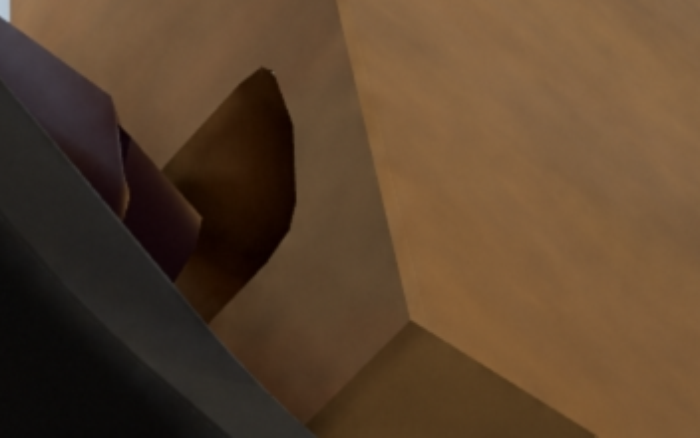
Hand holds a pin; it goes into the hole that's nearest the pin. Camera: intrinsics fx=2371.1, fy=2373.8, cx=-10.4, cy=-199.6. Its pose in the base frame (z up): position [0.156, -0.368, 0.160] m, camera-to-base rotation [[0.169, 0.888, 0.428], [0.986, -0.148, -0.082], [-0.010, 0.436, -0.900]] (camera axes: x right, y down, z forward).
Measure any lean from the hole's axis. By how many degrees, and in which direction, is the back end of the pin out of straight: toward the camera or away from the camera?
5°, toward the camera
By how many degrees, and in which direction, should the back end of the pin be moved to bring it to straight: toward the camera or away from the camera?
5°, away from the camera
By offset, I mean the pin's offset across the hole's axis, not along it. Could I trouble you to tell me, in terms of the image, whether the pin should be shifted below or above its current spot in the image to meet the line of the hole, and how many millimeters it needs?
Above, 3.0 mm
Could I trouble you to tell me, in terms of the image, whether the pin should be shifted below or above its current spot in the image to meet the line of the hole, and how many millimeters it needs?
Above, 3.0 mm
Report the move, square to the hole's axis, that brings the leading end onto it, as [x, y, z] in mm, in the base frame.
[-2.4, 2.4, 0.0]
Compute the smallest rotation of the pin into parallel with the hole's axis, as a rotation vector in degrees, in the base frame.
[2, -2, 5]
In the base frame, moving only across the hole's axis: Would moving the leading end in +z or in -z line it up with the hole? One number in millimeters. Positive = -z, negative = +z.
0.0
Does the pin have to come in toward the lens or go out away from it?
in
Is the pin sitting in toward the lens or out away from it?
out
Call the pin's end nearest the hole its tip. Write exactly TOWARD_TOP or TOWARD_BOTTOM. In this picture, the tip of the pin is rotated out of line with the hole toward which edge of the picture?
TOWARD_BOTTOM
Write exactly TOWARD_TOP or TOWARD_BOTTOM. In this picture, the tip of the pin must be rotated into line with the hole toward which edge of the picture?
TOWARD_TOP
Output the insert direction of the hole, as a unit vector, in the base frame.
[0.71, 0.70, 0.00]
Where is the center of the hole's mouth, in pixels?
(212, 210)
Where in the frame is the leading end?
(155, 259)
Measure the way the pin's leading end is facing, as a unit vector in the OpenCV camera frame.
[0.76, 0.57, 0.32]
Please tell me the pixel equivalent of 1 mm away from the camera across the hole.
10.0
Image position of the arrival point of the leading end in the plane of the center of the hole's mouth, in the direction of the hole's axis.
(162, 264)
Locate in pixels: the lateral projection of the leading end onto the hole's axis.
(205, 206)
